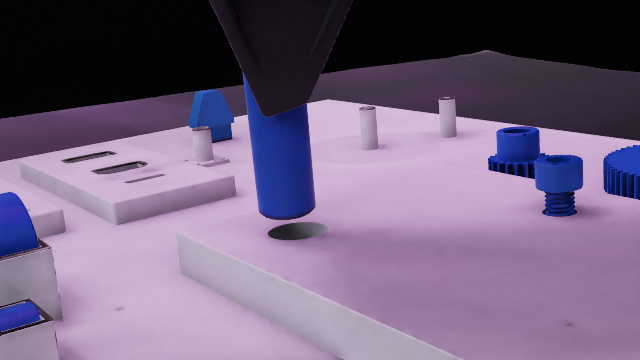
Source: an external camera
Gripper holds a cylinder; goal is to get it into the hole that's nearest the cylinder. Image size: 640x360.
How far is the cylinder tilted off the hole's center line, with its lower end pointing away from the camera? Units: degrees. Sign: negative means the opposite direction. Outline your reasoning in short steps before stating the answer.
Lower end at [287, 208]
20 mm back along its center line: [280, 141]
If it were straight, that would be at [280, 137]
The difference has a component of 2.4 px closer to the camera
At about 0.7 px/mm, that's 2.4 / 0.7 = 3.4 mm
Its tail end leans asin(3.4 / 20) = 10° that way, so its lower end points farther from the camera
So: 10
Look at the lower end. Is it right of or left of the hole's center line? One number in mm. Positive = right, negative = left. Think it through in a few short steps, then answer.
Lower end at [287, 208], hole at [298, 230]
Gap along the axis ≈ 7.4 mm
Pushed straight in, it lands at [289, 233]
Its miss has a component of 8.7 px left
Scale that way ≈ 3.56 px/mm
Offset = 8.7 / 3.56 = 2.4 mm
So: -2.4
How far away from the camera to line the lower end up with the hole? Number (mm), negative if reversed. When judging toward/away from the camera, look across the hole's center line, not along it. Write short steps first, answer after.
Lower end at [287, 208], hole at [298, 230]
Gap along the axis ≈ 7.4 mm
Pushed straight in, it lands at [289, 233]
Its miss has a component of 3.0 px closer to the camera
Scale that way ≈ 1.03 px/mm
Offset = 3.0 / 1.03 = 2.9 mm
So: 2.9
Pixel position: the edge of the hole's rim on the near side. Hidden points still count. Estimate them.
[299, 239]
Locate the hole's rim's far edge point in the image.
[297, 221]
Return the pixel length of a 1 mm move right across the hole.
3.5
